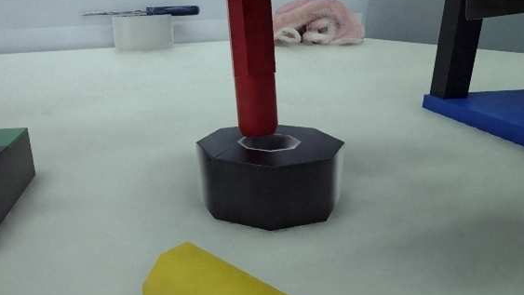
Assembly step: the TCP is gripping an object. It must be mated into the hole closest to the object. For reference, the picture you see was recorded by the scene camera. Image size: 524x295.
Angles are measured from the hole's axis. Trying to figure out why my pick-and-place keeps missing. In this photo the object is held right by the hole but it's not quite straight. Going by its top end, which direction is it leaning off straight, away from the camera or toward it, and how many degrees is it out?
Away from the camera, 5°
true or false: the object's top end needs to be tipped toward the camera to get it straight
true
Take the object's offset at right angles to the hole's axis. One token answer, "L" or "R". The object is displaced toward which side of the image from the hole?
L
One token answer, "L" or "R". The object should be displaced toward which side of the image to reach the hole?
R
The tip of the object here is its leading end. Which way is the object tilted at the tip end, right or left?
Right
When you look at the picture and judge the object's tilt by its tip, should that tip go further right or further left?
The tip should go further left.
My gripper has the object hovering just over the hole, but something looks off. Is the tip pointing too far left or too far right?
Too far right.
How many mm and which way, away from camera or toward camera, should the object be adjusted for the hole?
3 mm toward the camera.
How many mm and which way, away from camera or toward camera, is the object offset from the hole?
3 mm away from the camera.
